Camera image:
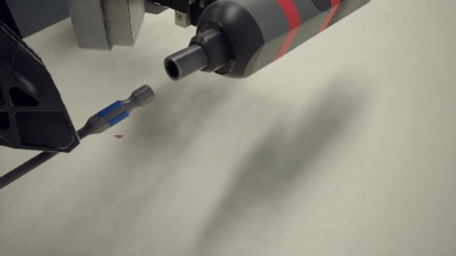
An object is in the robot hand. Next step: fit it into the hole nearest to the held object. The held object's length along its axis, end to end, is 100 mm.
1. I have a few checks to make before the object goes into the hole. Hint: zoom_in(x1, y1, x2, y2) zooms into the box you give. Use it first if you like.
zoom_in(70, 30, 190, 150)
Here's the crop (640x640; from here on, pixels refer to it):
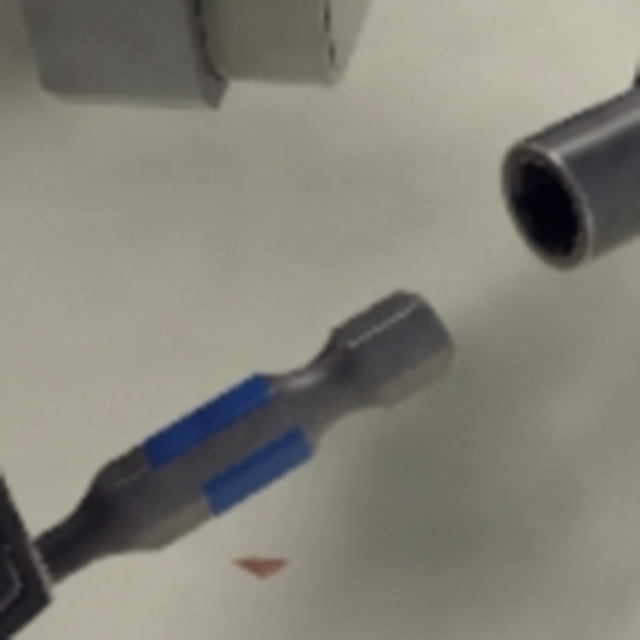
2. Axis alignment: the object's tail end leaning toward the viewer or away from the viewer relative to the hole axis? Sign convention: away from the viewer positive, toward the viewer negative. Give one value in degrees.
18.2
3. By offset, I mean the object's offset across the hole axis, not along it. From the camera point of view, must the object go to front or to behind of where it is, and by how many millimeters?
To front, 8.7 mm
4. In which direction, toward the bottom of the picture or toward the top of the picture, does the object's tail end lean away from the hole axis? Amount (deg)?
4.6° down
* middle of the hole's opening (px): [544, 209]
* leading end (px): [436, 323]
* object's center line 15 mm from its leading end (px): [260, 430]
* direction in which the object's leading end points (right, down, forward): [0.78, -0.55, 0.29]
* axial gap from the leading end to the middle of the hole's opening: 7.6 mm
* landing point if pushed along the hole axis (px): [515, 283]
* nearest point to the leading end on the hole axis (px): [461, 249]
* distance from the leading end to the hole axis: 9.5 mm
